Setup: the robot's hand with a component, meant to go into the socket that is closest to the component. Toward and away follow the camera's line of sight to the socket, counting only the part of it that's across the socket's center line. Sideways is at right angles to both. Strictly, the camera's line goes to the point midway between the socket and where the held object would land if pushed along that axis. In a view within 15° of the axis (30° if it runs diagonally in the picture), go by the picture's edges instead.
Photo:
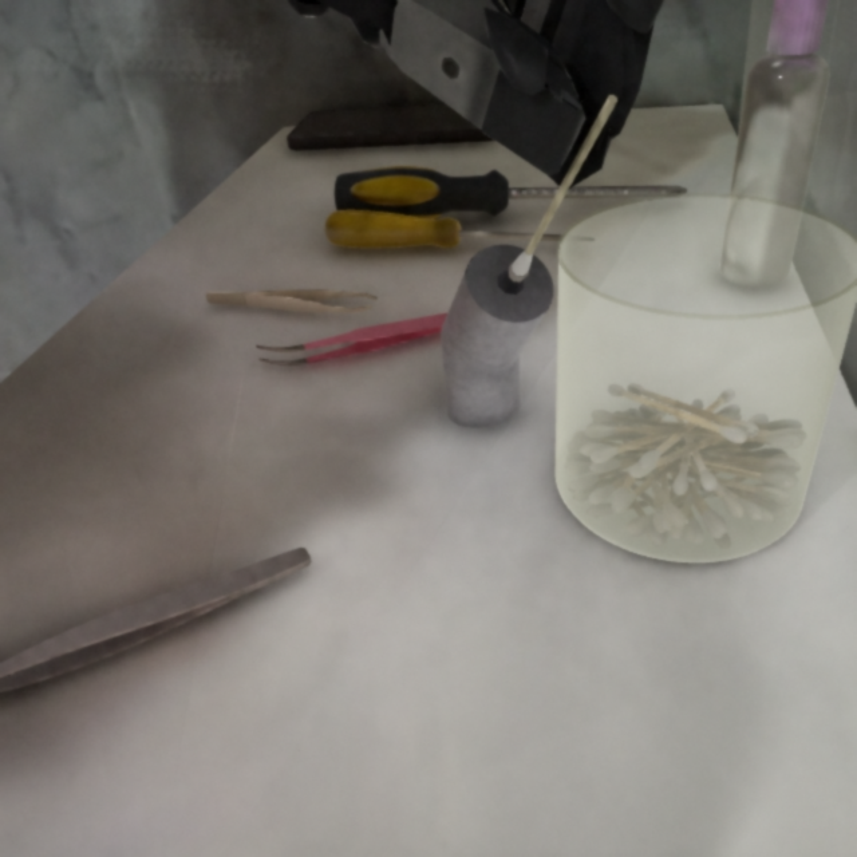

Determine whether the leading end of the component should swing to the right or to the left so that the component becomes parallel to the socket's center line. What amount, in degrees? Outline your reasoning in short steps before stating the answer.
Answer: Leading end at (514, 277)
50 mm back along its center line: (579, 159)
If it were straight, that would be at (578, 156)
The difference has a component of 2.2 px to the right
At about 4.41 px/mm, that's 2.2 / 4.41 = 0.5 mm
Its rear end leans asin(0.5 / 50) = 1° that way, so its leading end points to the left
So: right, 1 degree

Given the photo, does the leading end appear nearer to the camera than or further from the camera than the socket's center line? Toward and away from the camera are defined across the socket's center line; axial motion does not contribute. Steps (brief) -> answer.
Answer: Leading end at (514, 277), socket at (510, 282)
Gap along the axis ≈ 11.8 mm
Pushed straight in, it lands at (503, 299)
Its miss has a component of 18.0 px nearer to the camera
Scale that way ≈ 2.73 px/mm
Offset = 18.0 / 2.73 = 6.6 mm
So: nearer
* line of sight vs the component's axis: 37 degrees
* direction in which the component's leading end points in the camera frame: [-0.19, 0.36, 0.91]
